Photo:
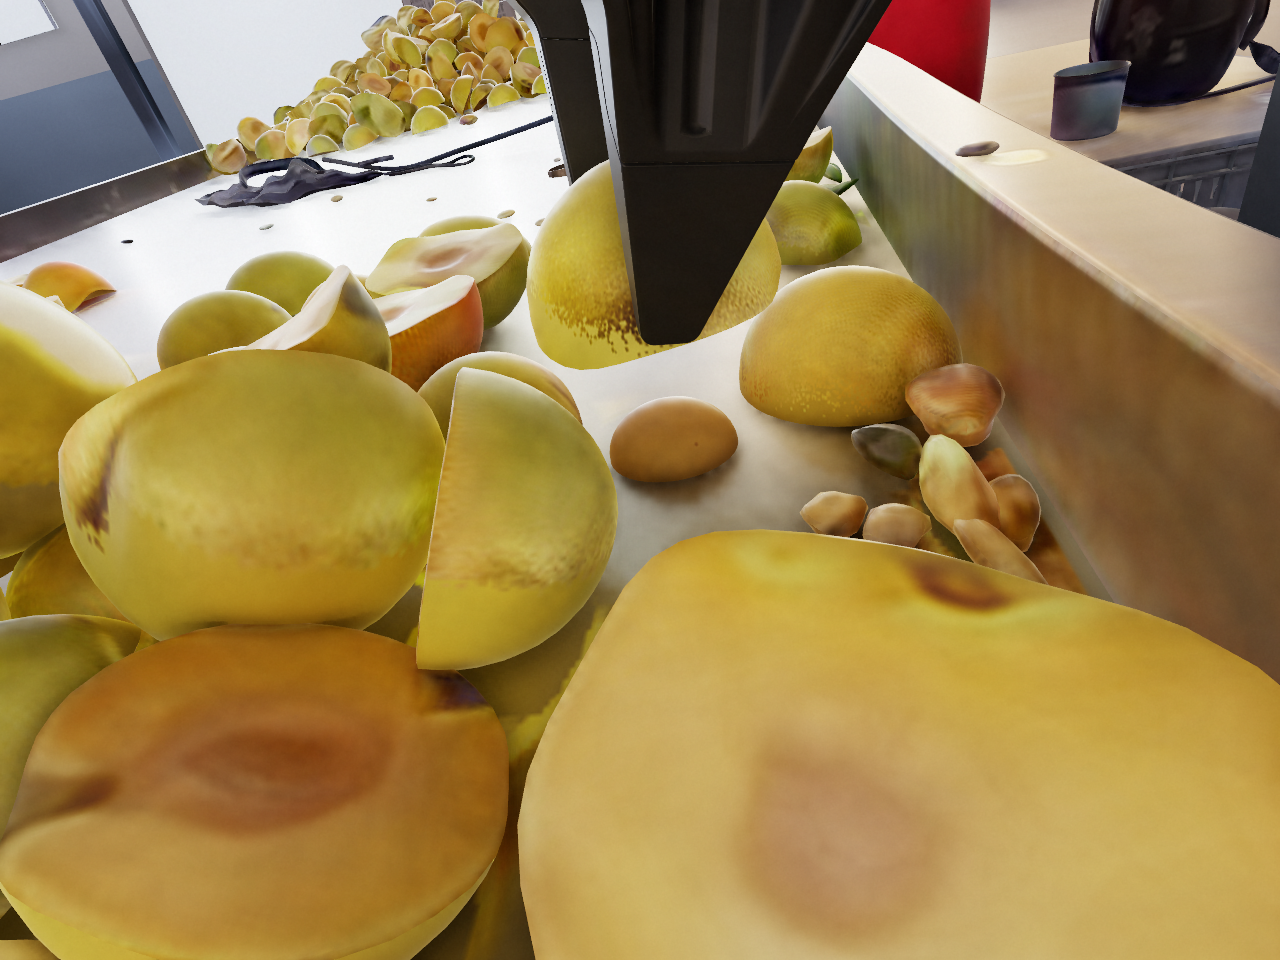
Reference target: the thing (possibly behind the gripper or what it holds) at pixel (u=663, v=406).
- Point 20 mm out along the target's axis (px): [647, 334]
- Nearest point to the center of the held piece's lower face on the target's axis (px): [640, 301]
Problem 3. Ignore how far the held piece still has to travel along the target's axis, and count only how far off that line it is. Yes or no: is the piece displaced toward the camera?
Yes
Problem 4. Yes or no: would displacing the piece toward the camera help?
No
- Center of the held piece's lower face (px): [654, 302]
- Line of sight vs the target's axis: 62 degrees
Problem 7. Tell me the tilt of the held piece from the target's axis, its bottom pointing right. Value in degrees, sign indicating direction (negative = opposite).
4
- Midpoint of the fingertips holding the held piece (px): [638, 297]
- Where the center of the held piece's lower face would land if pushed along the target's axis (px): [676, 408]
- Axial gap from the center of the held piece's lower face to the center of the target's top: 28 mm
